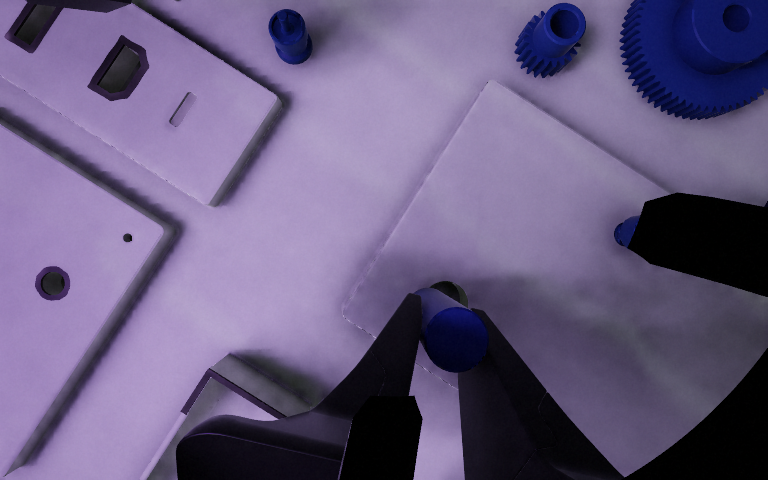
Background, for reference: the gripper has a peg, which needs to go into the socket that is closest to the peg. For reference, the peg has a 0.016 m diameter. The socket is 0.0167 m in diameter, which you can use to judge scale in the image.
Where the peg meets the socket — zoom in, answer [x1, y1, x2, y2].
[330, 250, 490, 410]
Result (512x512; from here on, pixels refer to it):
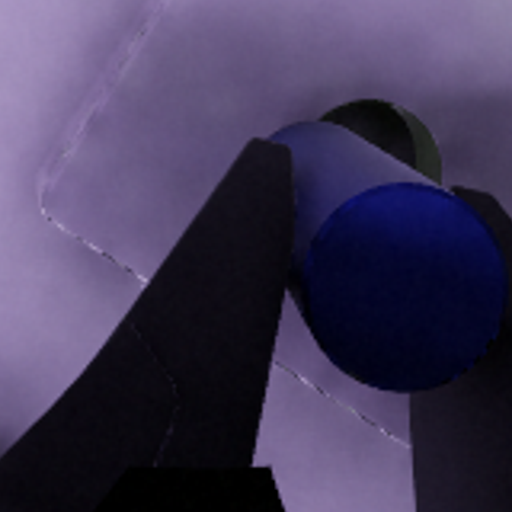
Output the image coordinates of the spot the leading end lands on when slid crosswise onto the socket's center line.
(371, 175)
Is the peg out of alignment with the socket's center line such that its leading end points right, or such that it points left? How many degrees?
Left, 1 degree
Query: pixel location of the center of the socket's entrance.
(369, 173)
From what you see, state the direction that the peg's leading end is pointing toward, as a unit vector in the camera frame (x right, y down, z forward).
[-0.04, 0.02, 1.00]
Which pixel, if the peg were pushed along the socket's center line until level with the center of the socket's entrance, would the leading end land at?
(310, 188)
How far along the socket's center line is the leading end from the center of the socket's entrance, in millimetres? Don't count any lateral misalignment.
Can't tell exactly from nearly end-on: probably 0 to 13 mm. A side view would help.
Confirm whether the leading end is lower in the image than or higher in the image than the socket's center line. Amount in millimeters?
Lower, 2 mm
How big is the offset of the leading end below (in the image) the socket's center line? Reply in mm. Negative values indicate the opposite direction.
2
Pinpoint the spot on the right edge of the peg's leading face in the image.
(382, 190)
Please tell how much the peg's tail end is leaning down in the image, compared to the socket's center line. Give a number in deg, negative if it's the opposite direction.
0
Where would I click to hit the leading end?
(312, 190)
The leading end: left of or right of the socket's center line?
Left
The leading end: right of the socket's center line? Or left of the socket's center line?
Left
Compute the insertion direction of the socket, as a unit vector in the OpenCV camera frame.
[-0.03, 0.02, 1.00]
